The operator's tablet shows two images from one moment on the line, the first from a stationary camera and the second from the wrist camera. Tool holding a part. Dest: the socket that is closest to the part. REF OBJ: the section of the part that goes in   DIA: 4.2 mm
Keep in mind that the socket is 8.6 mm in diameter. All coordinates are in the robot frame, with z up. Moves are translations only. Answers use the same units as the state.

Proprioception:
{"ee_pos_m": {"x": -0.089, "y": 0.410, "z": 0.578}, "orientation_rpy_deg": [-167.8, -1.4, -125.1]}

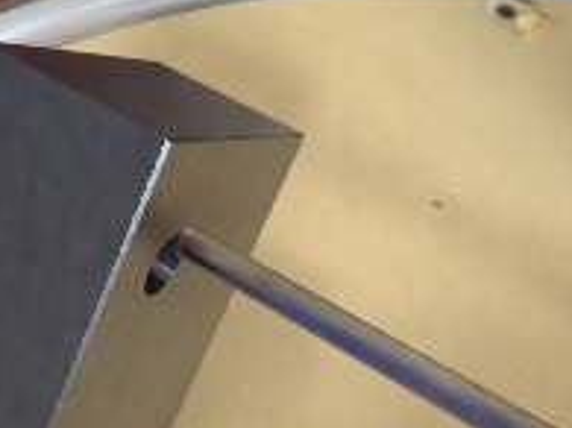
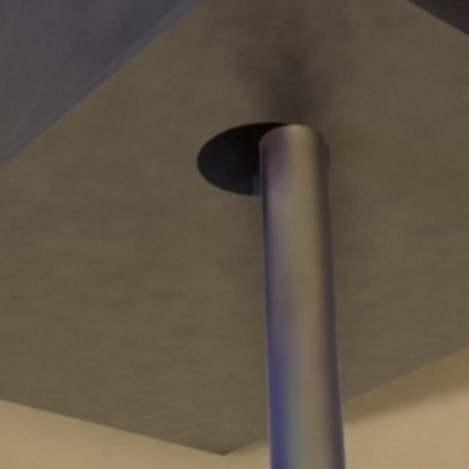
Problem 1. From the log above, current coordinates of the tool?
{"x": -0.089, "y": 0.410, "z": 0.578}
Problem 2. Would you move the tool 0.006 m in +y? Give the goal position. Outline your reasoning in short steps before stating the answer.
Now at {"x": -0.089, "y": 0.410, "z": 0.578}
Move by {"x": 0.000, "y": 0.006, "z": 0.000}
x: -0.089 + 0.000 = -0.089
y: 0.410 + 0.006 = 0.416
z: 0.578 + 0.000 = 0.578
Final answer: {"x": -0.089, "y": 0.416, "z": 0.578}
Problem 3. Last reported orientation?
[-167.8, -1.4, -125.1]
